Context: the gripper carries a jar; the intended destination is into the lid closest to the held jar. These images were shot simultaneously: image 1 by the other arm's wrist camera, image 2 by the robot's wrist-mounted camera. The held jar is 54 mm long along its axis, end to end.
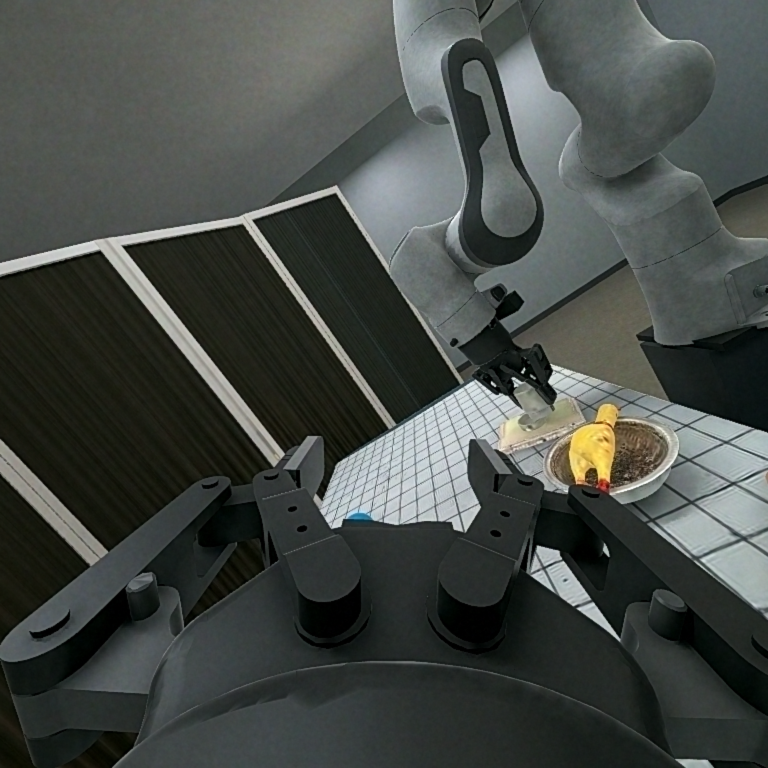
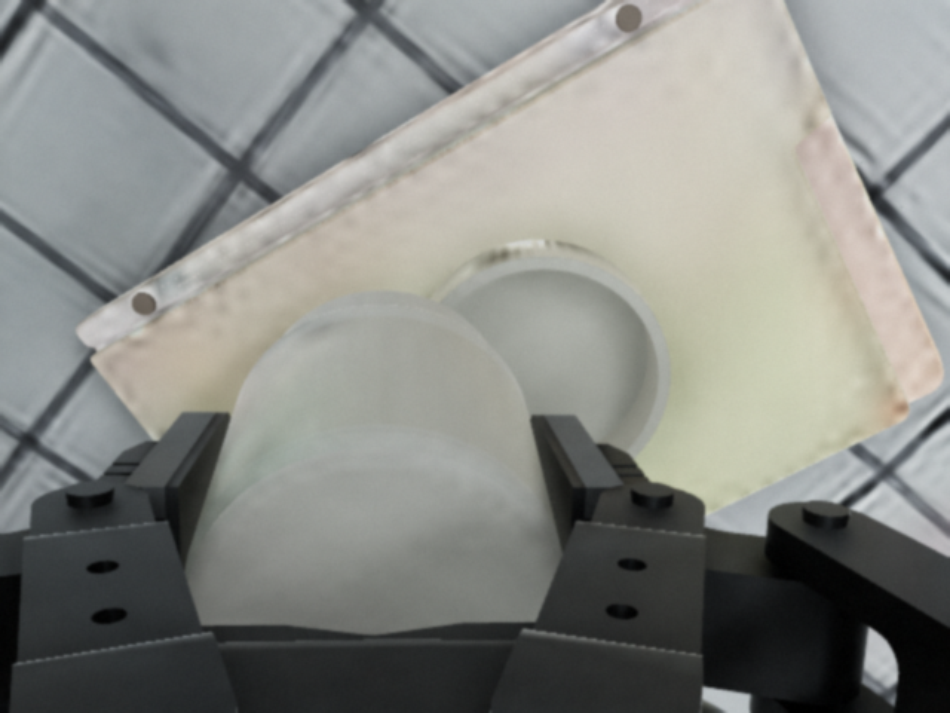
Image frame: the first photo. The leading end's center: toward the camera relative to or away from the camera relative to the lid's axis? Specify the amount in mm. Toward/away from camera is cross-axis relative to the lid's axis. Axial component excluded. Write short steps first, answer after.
The first photo: leading end at [542, 412], lid at [530, 417]
The second photo: leading end at [383, 403], lid at [540, 383]
Let g be the gap along the axis, d the offset away from the first photo's camera, and s the offset to the right in the first photo
s ≈ 21.5 mm
In the first photo it looks -1.4 mm out along the axis: 0.89 g + 0.46 d - 0.01 s = -1.4
In the second photo it looks -1.3 mm out along the axis: 0.39 g + 0.8 d + 0.45 s = -1.3
Solving: g = 7.7 mm, d = -17.5 mm
So: Toward, 17.5 mm

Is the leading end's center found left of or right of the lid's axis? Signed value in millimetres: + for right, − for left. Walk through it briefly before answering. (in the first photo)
Leading end at [542, 412], lid at [530, 417]
Gap along the axis ≈ 7.5 mm
Pushed straight in, it lands at [544, 416]
Its miss has a component of 13.2 px right
Scale that way ≈ 0.62 px/mm
Offset = 13.2 / 0.62 = 21.3 mm
So: 21.3

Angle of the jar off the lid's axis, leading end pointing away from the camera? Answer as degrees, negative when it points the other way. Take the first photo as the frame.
-6
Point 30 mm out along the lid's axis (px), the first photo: [521, 404]
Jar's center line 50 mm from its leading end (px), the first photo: [527, 387]
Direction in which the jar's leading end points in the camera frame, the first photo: [0.54, 0.84, 0.05]
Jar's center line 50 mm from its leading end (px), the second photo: [378, 590]
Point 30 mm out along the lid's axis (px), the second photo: [554, 459]
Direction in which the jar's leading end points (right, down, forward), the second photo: [-0.07, -0.43, 0.90]
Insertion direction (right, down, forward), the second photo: [-0.01, -0.36, 0.93]
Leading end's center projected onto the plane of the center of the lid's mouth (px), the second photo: [387, 386]
